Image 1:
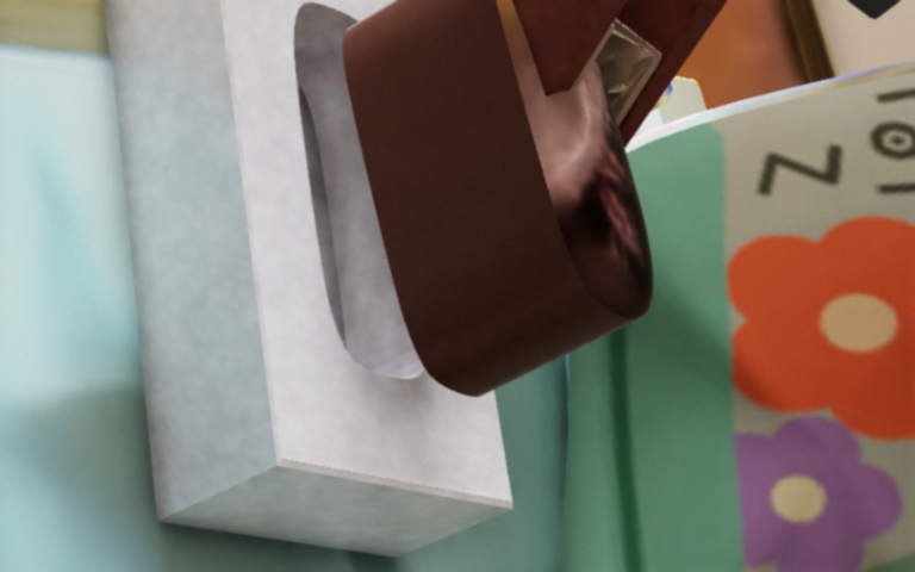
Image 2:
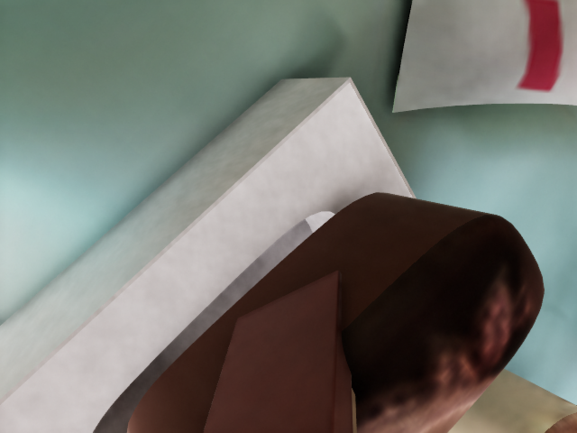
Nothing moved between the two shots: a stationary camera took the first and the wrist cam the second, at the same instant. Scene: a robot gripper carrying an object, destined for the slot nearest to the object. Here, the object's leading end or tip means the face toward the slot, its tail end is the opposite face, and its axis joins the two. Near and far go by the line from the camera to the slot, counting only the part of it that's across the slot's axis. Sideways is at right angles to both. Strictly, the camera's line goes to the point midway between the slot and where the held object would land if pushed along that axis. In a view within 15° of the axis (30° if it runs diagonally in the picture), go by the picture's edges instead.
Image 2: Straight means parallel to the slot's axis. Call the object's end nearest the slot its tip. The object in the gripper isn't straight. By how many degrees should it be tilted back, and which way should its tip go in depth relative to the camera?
8°, tip toward the camera
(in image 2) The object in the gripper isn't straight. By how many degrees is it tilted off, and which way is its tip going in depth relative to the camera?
8°, tip away from the camera
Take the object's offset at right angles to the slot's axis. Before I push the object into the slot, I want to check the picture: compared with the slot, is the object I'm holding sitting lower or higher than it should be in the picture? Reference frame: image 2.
higher
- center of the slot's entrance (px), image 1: (360, 186)
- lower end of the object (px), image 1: (413, 207)
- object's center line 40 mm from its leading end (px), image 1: (582, 114)
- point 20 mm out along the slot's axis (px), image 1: (433, 145)
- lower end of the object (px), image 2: (286, 332)
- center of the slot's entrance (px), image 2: (239, 348)
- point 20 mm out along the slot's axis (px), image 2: (282, 385)
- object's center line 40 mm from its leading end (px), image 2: (382, 418)
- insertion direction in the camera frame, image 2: [-0.52, -0.19, 0.83]
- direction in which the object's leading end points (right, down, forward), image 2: [-0.38, -0.15, 0.91]
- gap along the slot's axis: 11.3 mm
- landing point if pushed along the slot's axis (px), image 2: (262, 316)
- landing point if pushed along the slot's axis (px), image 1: (372, 229)
